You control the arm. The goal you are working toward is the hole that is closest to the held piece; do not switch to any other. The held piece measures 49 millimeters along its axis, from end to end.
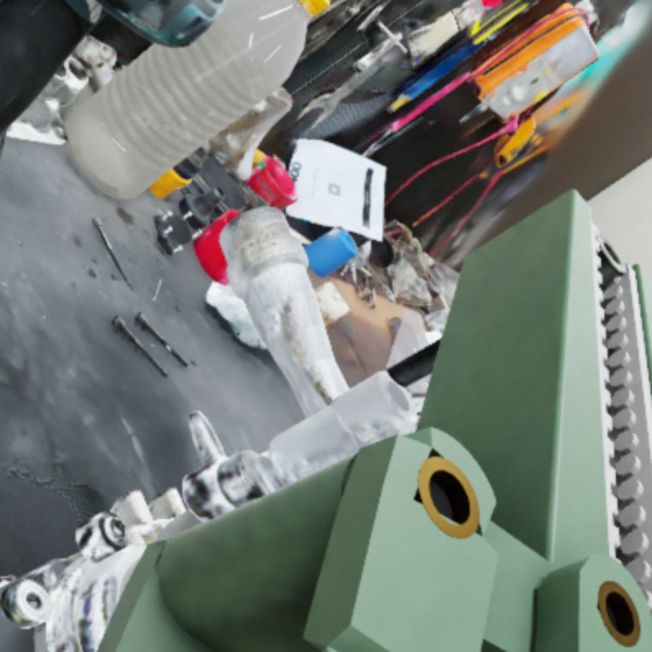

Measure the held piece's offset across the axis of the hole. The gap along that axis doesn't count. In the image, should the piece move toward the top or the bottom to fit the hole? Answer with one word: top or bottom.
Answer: bottom
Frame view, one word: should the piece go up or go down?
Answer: down
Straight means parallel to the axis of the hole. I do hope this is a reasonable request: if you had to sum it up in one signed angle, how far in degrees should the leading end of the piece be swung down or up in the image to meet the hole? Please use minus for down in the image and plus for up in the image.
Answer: -3°
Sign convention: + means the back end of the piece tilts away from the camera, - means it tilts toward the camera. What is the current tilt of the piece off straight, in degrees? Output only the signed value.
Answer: -15
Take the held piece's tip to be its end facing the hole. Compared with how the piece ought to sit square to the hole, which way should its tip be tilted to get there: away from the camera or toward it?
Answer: Toward it
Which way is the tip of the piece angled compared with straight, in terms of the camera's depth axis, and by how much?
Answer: Away from the camera, 15°
